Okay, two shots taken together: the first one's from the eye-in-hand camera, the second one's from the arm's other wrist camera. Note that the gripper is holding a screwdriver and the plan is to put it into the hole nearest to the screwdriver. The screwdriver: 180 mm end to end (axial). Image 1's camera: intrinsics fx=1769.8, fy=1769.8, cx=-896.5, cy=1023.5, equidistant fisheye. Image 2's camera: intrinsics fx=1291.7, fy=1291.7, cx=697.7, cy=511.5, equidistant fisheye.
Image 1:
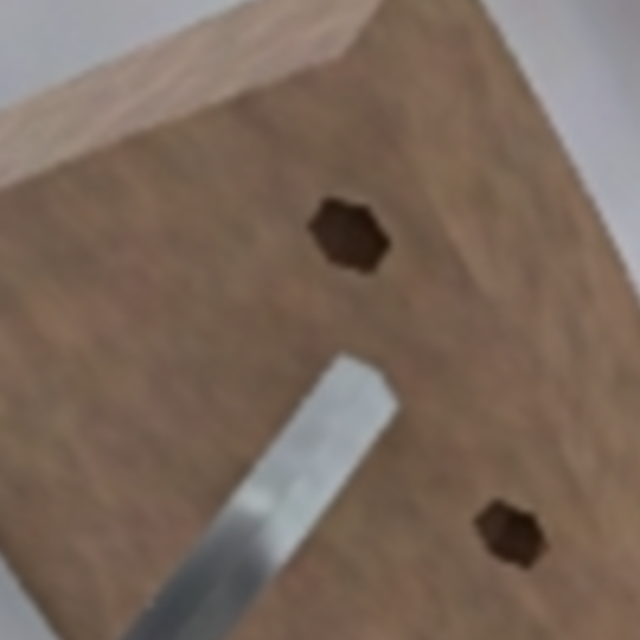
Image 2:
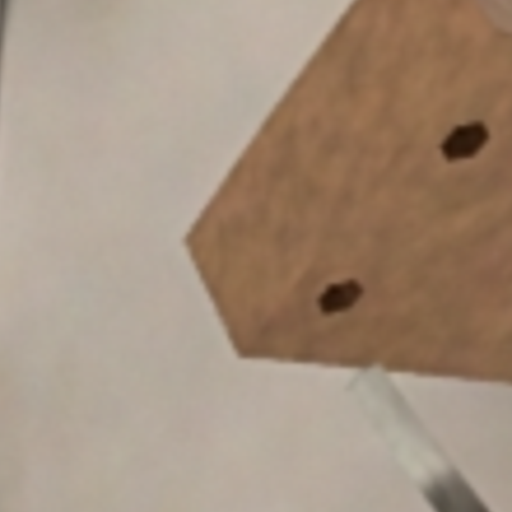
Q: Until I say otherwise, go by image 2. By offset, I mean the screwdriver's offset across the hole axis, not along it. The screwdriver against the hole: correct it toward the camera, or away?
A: away

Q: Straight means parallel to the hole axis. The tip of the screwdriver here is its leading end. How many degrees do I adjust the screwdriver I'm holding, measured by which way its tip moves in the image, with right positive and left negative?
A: 5°

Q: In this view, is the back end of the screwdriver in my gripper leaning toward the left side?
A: No

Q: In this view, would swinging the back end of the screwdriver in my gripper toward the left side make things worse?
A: No

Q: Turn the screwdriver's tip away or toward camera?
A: away

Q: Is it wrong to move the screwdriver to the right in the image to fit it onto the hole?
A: No

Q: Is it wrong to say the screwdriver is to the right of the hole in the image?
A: Yes
